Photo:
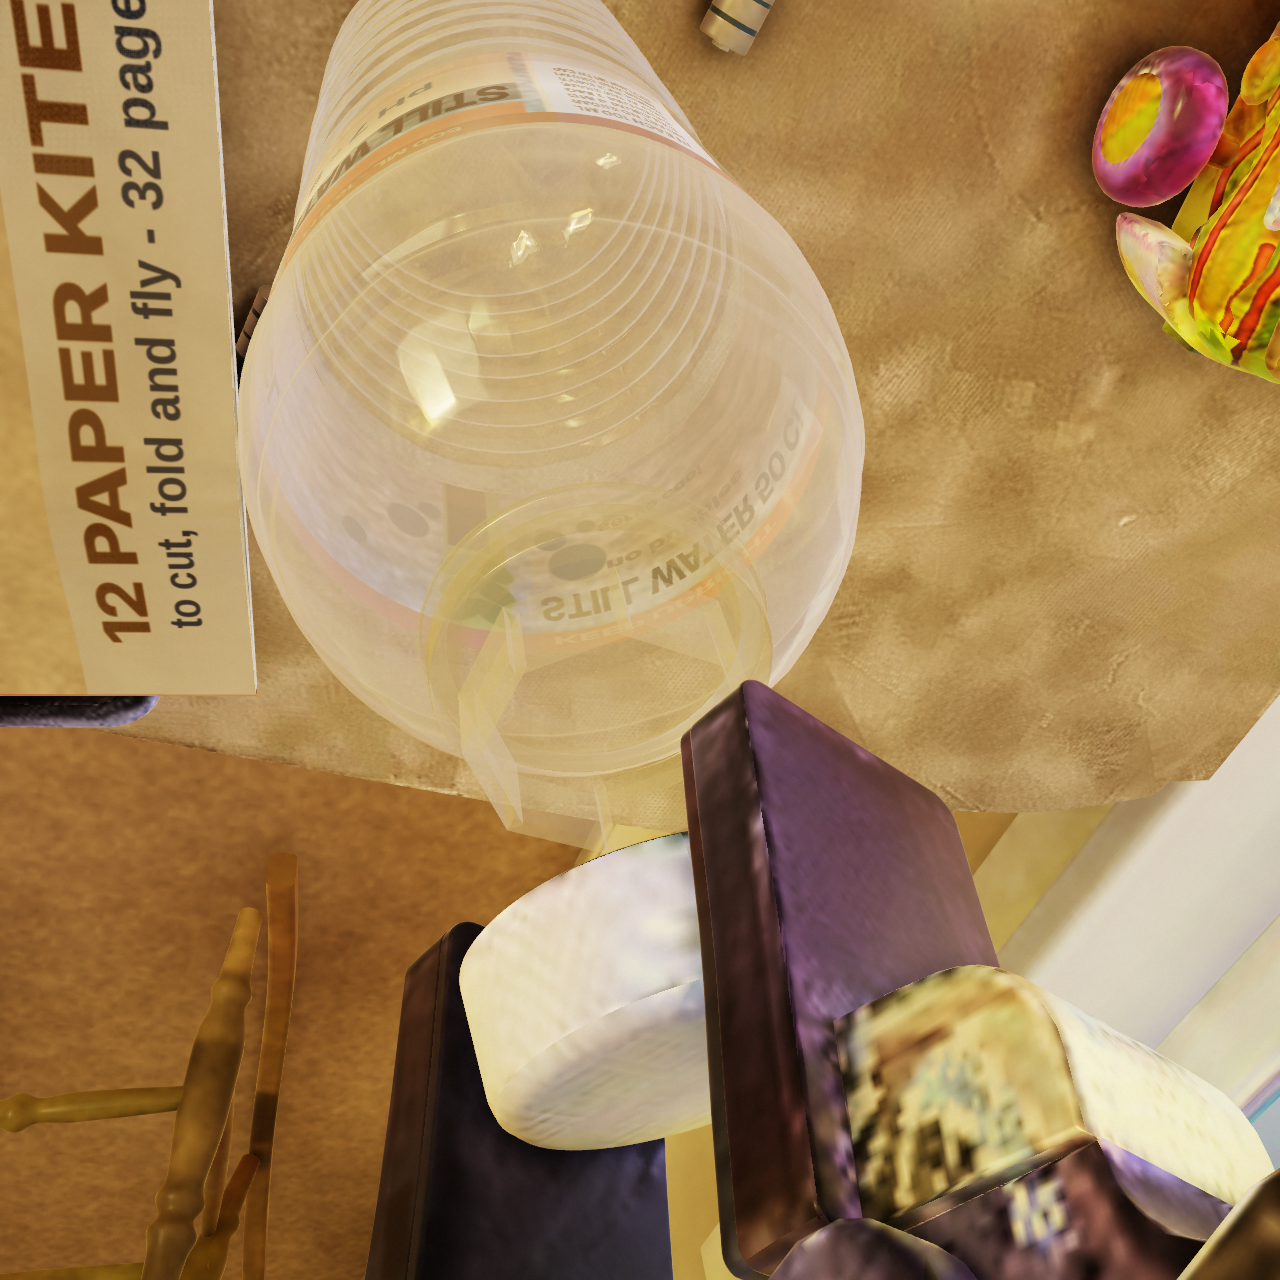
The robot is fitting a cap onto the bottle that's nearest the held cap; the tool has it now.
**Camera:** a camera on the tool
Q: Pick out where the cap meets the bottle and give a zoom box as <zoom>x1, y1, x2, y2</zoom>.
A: <zoom>200, 410, 950, 1160</zoom>
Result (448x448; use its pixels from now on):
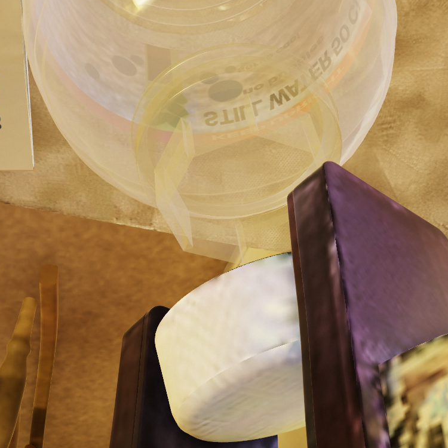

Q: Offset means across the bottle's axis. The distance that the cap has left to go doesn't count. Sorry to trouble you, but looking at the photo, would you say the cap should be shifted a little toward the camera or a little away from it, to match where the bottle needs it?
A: toward

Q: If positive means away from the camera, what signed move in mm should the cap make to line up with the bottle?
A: -7.9 mm

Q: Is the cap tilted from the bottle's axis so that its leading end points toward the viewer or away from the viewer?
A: toward

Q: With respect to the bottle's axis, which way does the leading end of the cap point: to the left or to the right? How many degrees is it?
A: left, 6°
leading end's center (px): (270, 311)
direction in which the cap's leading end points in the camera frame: [-0.28, -0.76, 0.59]
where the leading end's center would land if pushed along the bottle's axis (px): (256, 243)
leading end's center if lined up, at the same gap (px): (264, 268)
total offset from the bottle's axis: 0.79 cm
